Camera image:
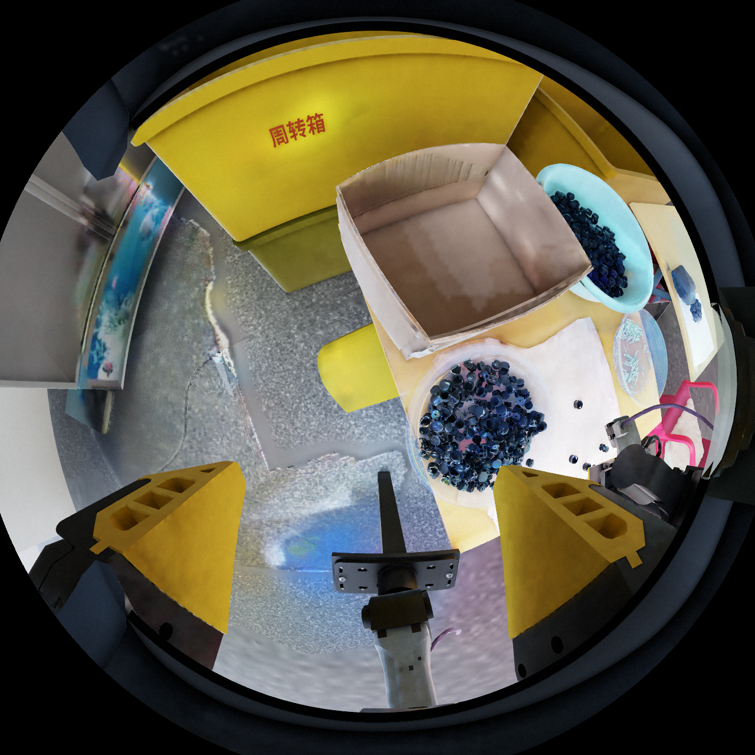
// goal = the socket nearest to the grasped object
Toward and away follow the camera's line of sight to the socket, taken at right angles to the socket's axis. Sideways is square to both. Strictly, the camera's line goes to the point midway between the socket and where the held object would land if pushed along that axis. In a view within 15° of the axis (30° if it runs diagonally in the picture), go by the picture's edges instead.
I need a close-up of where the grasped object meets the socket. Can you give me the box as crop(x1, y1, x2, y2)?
crop(540, 410, 640, 510)
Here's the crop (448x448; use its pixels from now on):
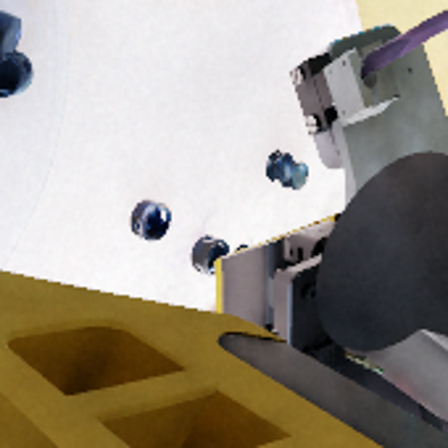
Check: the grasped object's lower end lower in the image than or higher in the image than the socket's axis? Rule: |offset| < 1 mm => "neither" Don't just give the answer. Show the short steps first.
Leading end at (240,259), socket at (217,258)
Gap along the axis ≈ 15.3 mm
Pushed straight in, it lands at (217,251)
Its miss has a component of 6.5 px up in the image
Scale that way ≈ 2.4 px/mm
Offset = 6.5 / 2.4 = 2.7 mm
So: higher
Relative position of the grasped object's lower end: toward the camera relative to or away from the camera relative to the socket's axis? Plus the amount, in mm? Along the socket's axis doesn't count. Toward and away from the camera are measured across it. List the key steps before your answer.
Leading end at (240,259), socket at (217,258)
Gap along the axis ≈ 15.3 mm
Pushed straight in, it lands at (217,251)
Its miss has a component of 2.8 px toward the camera
Scale that way ≈ 1.44 px/mm
Offset = 2.8 / 1.44 = 1.9 mm
So: 1.9 mm toward
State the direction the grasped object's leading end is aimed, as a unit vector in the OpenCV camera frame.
[0.11, 0.02, 0.99]
